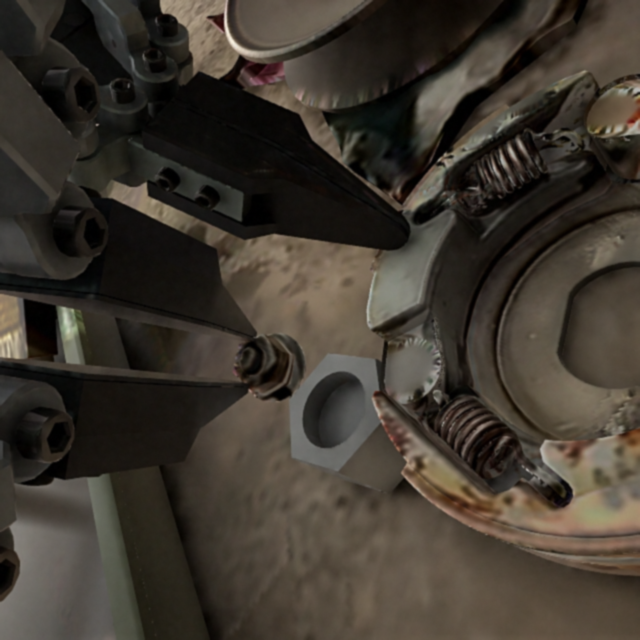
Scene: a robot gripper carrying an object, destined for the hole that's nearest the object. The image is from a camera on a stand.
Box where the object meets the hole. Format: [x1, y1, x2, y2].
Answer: [170, 270, 410, 510]
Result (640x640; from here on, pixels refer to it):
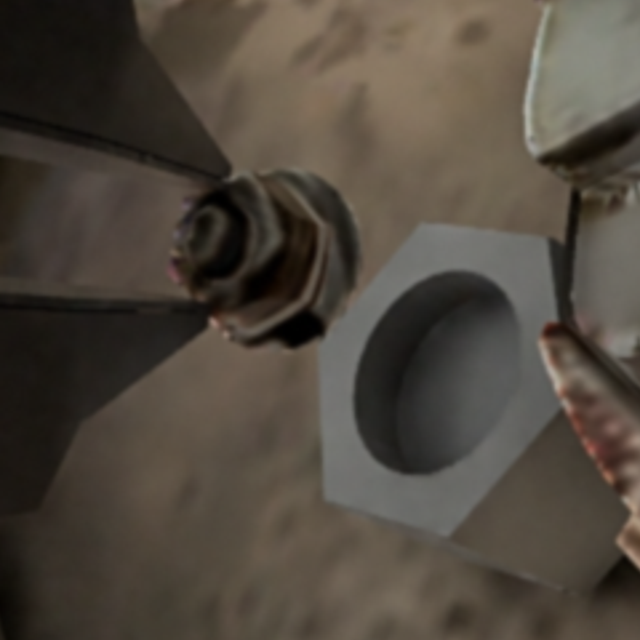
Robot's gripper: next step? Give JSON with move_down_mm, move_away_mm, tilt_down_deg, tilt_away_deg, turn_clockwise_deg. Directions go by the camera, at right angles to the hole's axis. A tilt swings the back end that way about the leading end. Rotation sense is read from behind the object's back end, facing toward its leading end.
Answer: {"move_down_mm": 2.1, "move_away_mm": 1.7, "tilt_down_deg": -5, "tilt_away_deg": 21, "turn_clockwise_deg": 0}
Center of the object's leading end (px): [280, 260]
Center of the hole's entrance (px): [434, 370]
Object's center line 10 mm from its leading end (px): [216, 240]
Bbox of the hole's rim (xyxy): [353, 270, 520, 474]
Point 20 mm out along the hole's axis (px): [278, 290]
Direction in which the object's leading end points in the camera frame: [0.42, 0.22, 0.88]
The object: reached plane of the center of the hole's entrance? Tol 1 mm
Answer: No
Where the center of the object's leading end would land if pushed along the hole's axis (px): [457, 354]
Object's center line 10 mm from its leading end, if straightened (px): [189, 212]
